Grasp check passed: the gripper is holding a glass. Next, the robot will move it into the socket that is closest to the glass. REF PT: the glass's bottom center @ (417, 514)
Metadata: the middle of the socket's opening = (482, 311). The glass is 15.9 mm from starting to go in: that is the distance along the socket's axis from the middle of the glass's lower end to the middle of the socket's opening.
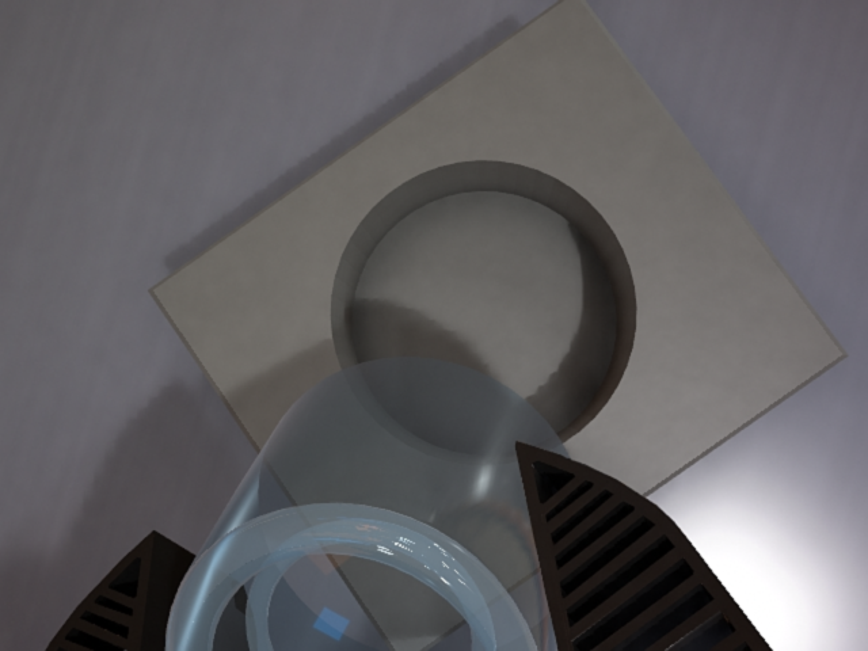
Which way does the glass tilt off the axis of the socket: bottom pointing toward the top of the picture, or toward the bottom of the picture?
Up

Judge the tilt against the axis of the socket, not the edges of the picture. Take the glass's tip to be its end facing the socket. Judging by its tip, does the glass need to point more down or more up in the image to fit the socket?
down

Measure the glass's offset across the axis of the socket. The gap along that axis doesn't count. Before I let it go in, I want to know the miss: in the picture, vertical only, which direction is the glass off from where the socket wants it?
Down

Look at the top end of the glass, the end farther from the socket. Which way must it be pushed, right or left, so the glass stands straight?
Right
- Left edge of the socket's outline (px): (330, 312)
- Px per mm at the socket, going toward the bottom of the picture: 5.9
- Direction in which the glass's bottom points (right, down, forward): [0.17, -0.28, 0.95]
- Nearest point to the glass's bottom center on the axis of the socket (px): (481, 303)
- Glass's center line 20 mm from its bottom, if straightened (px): (406, 533)
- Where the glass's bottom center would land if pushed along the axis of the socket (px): (424, 502)
